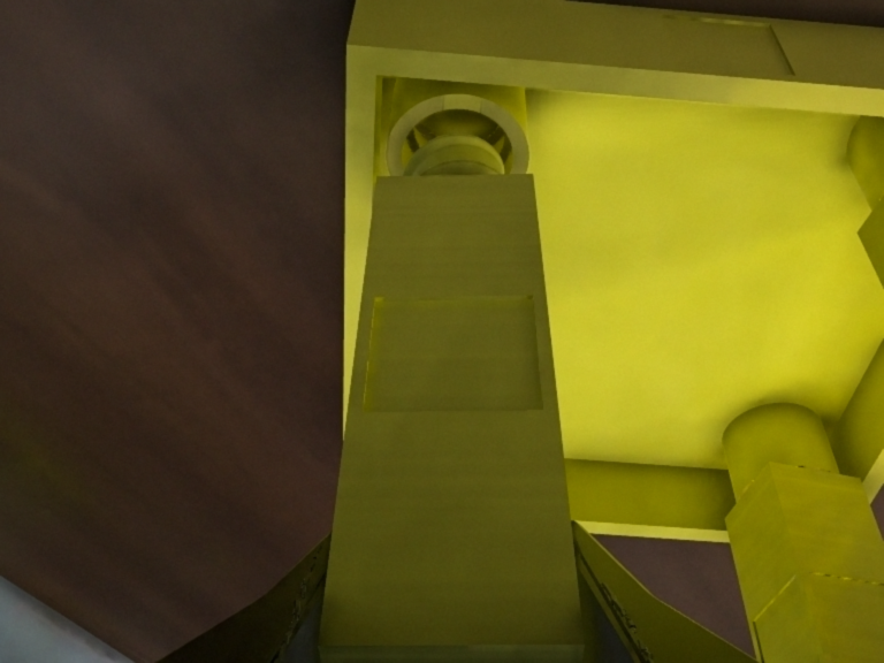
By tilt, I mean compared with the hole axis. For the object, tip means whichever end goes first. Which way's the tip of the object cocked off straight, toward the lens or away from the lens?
Away
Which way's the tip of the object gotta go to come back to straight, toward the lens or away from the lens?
Toward
